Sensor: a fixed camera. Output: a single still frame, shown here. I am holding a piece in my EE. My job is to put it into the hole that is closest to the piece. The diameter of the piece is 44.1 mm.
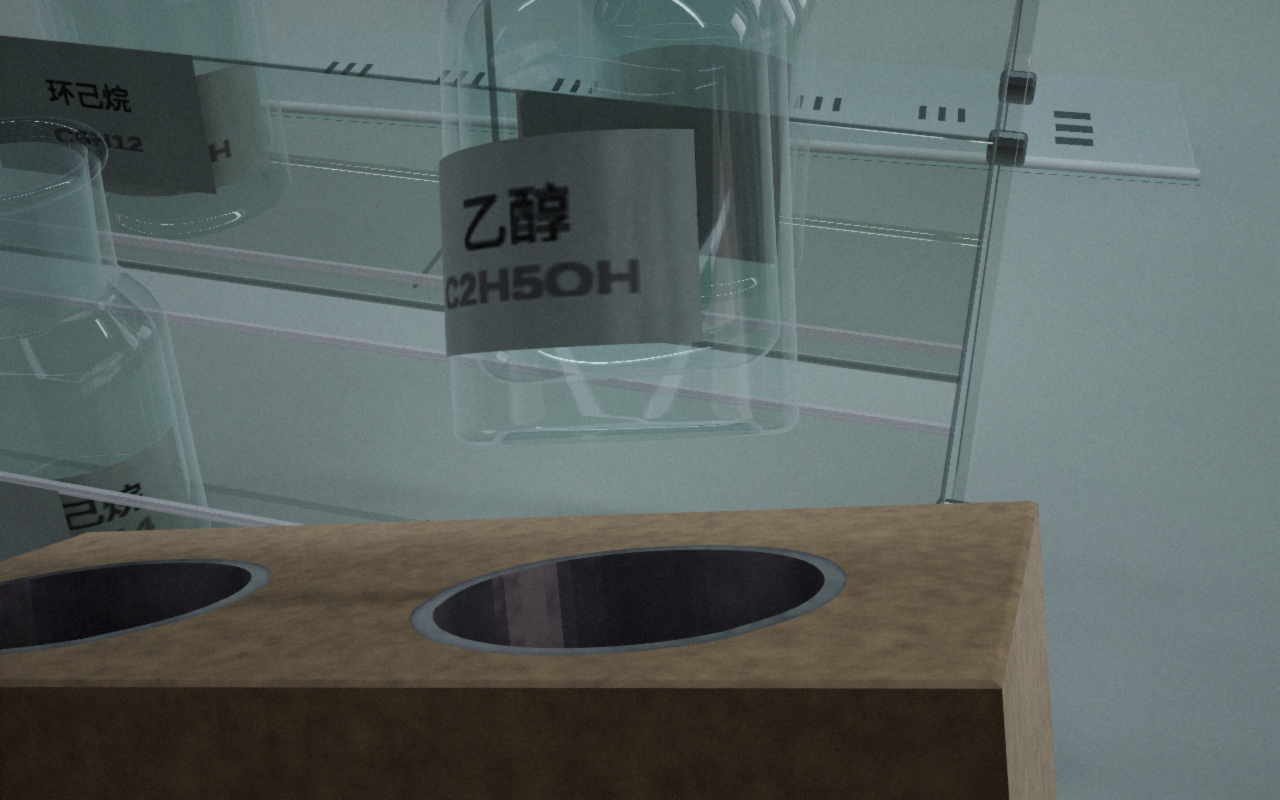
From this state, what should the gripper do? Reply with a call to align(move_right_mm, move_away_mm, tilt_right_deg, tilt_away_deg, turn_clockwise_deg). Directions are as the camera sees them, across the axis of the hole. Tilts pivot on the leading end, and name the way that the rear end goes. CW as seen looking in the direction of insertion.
align(-1.4, -18.5, -3, -6, 0)
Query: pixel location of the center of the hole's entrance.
(630, 592)
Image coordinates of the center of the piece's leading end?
(628, 438)
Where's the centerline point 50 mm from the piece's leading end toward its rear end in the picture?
(612, 43)
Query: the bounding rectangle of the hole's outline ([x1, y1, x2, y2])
[433, 549, 823, 648]
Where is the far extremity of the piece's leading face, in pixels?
(626, 435)
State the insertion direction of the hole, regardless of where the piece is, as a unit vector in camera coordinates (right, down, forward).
[0.09, 0.99, 0.11]
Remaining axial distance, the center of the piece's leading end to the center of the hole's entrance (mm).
15 mm
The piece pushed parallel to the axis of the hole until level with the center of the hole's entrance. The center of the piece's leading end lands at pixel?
(638, 558)
